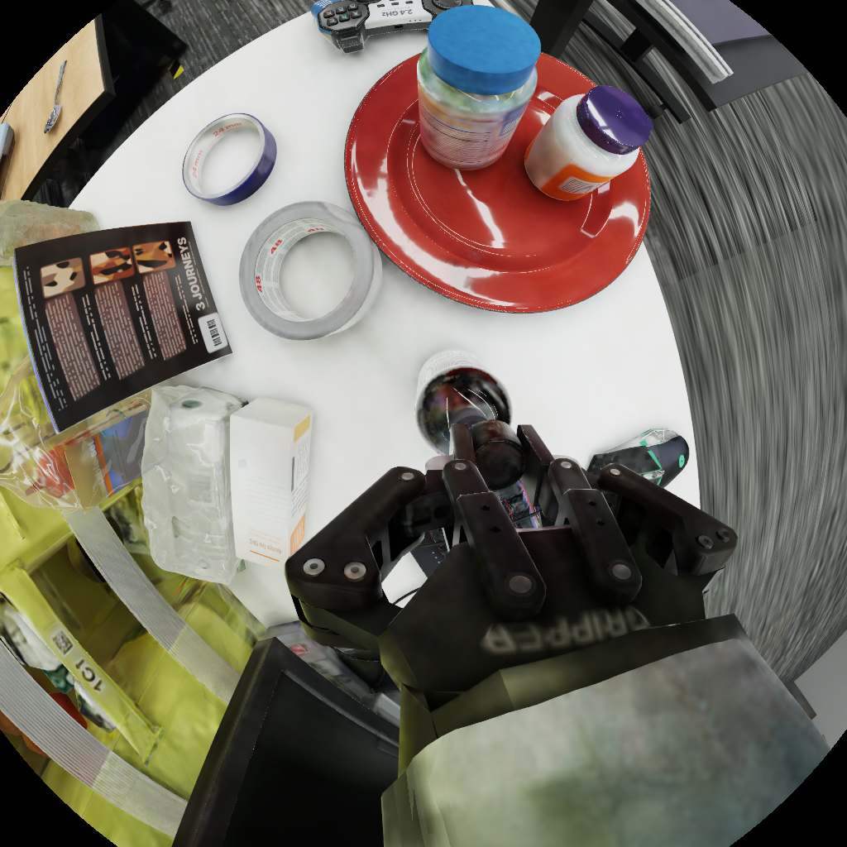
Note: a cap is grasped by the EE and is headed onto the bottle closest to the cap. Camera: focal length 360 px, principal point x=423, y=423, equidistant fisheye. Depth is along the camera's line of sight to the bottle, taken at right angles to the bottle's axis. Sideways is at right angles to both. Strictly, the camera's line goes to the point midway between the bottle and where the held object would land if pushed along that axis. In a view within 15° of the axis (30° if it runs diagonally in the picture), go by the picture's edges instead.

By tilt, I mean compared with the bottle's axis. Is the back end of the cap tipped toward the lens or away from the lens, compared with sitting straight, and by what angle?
Away from the lens, 6°

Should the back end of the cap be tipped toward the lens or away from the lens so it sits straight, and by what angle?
Toward the lens, 6°

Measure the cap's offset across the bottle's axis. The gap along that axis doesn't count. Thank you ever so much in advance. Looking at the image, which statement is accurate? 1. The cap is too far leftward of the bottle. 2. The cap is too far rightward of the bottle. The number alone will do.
2

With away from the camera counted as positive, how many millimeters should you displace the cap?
-3.7 mm
